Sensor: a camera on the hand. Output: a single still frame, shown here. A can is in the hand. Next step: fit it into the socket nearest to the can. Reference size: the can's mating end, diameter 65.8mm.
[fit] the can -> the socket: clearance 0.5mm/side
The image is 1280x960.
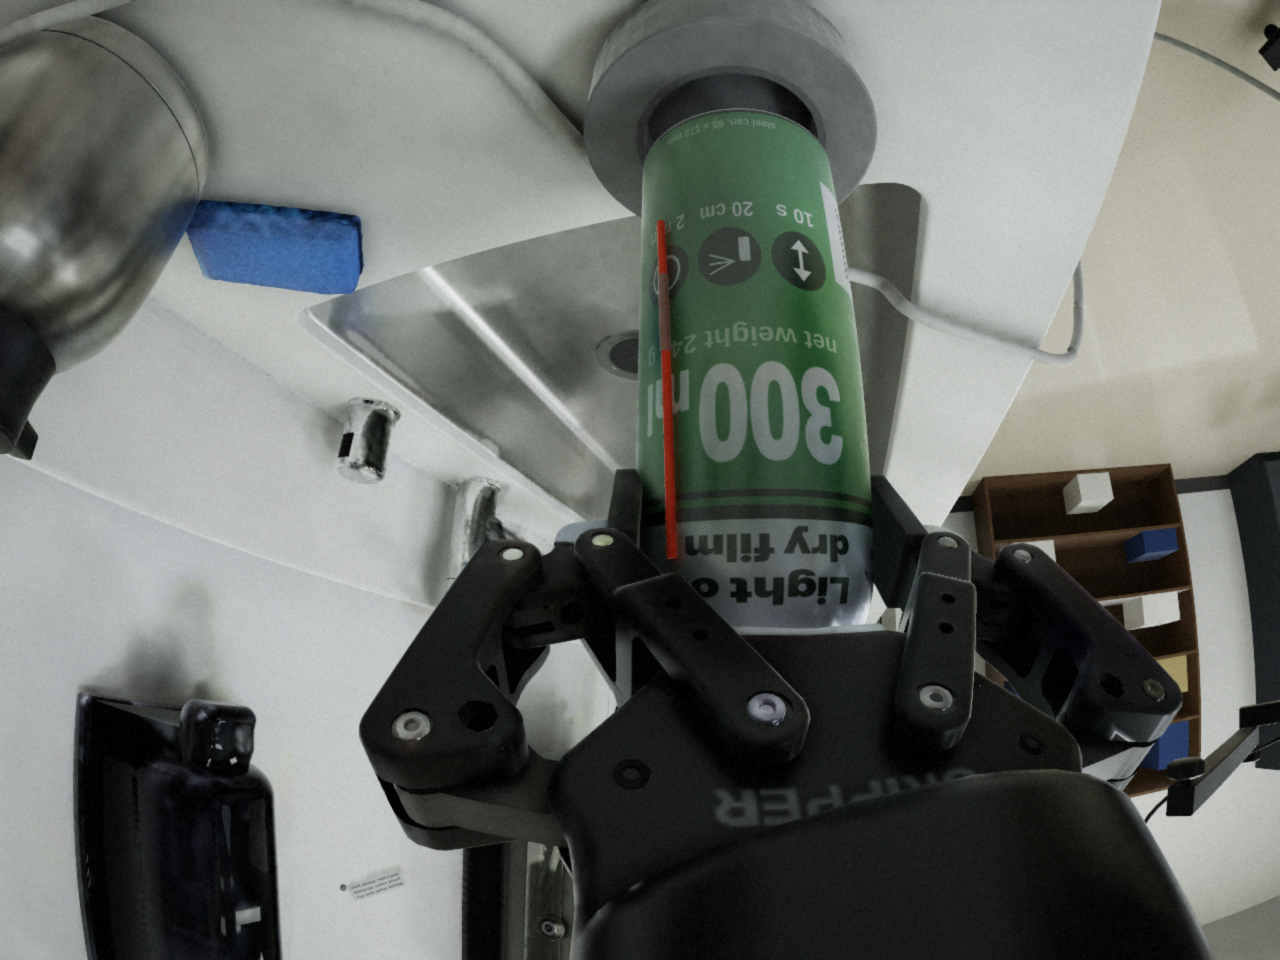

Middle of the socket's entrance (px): [731, 144]
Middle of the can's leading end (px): [736, 170]
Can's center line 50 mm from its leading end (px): [745, 287]
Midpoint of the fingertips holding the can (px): [747, 493]
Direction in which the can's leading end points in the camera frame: [0.02, -0.98, 0.21]
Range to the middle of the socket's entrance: 23.9 cm
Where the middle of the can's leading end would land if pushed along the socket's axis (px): [732, 134]
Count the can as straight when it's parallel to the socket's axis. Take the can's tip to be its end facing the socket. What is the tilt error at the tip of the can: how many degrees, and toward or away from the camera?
8° toward the camera
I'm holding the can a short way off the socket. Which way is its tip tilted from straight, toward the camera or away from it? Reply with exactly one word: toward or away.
toward
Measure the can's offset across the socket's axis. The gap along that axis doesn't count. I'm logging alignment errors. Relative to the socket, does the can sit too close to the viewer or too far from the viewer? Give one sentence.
It sits too close to the viewer.
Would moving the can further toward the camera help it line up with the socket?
No
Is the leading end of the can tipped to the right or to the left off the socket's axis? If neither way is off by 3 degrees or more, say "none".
none
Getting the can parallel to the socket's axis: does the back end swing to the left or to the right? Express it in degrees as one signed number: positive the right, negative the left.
0
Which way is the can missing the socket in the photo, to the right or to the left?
It's missing it to the right.
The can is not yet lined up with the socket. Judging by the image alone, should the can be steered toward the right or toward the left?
Toward the left
